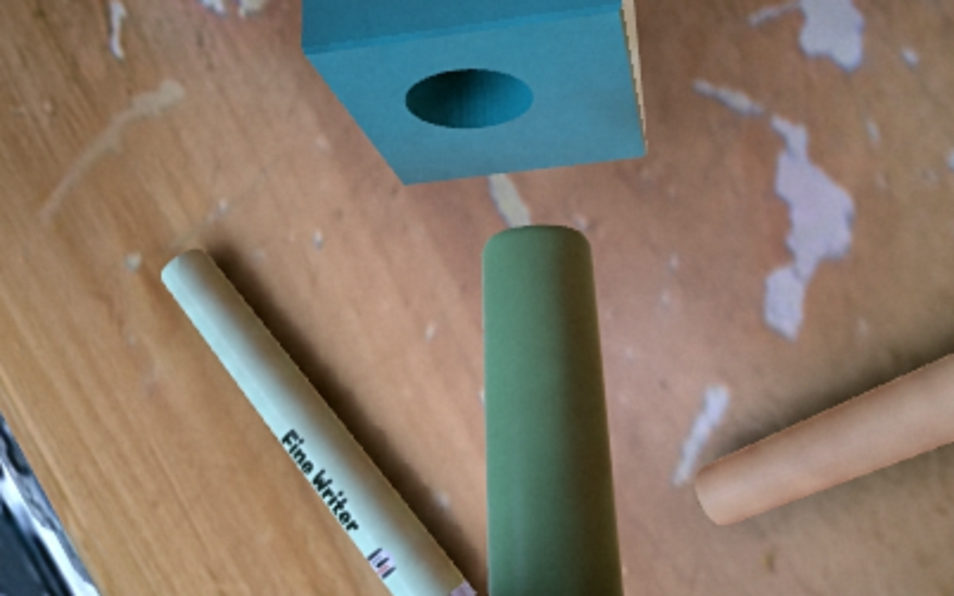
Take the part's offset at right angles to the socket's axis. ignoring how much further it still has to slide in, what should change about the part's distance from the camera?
make it farther
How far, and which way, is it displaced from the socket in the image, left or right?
5 mm right
